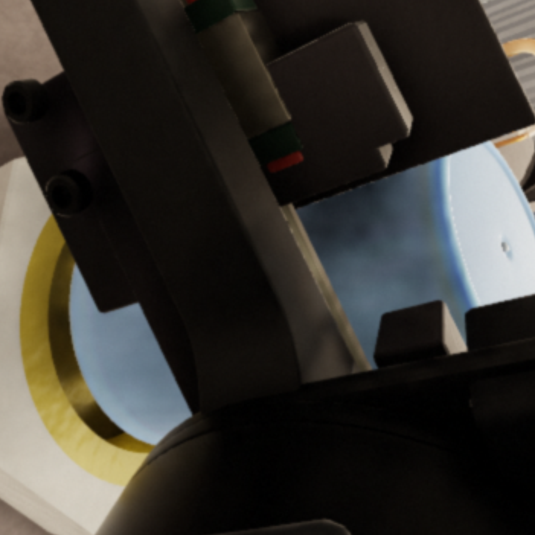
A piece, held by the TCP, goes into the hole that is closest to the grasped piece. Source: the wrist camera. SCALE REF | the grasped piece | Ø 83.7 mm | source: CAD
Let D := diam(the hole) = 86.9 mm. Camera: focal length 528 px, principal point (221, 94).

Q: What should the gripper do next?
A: It's lined up and straight, so slide it straight in.
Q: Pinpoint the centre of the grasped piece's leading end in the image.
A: (179, 298)
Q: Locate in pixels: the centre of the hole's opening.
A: (163, 303)
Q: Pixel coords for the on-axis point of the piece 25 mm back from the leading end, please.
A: (232, 290)
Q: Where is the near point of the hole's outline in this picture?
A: (47, 317)
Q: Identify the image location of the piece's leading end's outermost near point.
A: (68, 311)
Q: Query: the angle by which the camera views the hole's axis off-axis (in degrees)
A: 39
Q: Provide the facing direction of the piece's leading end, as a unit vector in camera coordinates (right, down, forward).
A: [-0.70, 0.34, 0.63]
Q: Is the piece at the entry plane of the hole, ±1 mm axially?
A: no
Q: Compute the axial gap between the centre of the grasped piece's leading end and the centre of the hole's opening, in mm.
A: 8.7
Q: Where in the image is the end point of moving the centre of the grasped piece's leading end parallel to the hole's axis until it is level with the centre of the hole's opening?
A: (163, 300)
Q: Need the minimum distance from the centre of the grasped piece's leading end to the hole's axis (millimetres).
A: 0.9
